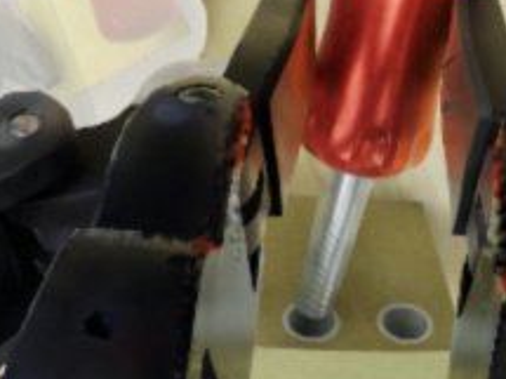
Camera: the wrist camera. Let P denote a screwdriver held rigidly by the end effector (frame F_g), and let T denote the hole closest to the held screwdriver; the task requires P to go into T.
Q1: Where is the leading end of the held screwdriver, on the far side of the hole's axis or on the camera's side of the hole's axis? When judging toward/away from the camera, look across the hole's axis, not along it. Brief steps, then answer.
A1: Leading end at (313, 304), hole at (311, 320)
Gap along the axis ≈ 4.3 mm
Pushed straight in, it lands at (311, 316)
Its miss has a component of 4.4 px away from the camera
Scale that way ≈ 2.67 px/mm
Offset = 4.4 / 2.67 = 1.6 mm
Final answer: Far side

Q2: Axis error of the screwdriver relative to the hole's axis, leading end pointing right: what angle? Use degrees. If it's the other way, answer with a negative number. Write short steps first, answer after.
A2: Leading end at (313, 304)
50 mm back along its center line: (357, 145)
If it were straight, that would be at (334, 136)
The difference has a component of 24.1 px right
At about 4.73 px/mm, that's 24.1 / 4.73 = 5.1 mm
Its tail end leans asin(5.1 / 50) = 6° that way, so its leading end points left
Final answer: -6

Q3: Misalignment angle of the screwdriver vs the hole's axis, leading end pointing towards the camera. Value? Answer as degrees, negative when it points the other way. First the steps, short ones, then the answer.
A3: Leading end at (313, 304)
50 mm back along its center line: (357, 145)
If it were straight, that would be at (334, 136)
The difference has a component of 4.9 px towards the camera
At about 2.23 px/mm, that's 4.9 / 2.23 = 2.2 mm
Its tail end leans asin(2.2 / 50) = 3° that way, so its leading end points away from the camera
Final answer: -3

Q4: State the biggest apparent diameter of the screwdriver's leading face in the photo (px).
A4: 39

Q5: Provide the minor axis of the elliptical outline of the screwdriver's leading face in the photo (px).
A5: 28

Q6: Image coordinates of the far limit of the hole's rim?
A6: (313, 304)

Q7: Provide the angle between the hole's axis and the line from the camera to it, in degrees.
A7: 44

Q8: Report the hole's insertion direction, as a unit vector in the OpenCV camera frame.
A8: [-0.10, 0.92, 0.39]

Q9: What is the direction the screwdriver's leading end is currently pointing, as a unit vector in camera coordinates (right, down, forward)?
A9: [-0.19, 0.88, 0.43]

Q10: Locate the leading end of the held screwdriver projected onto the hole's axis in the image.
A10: (312, 309)
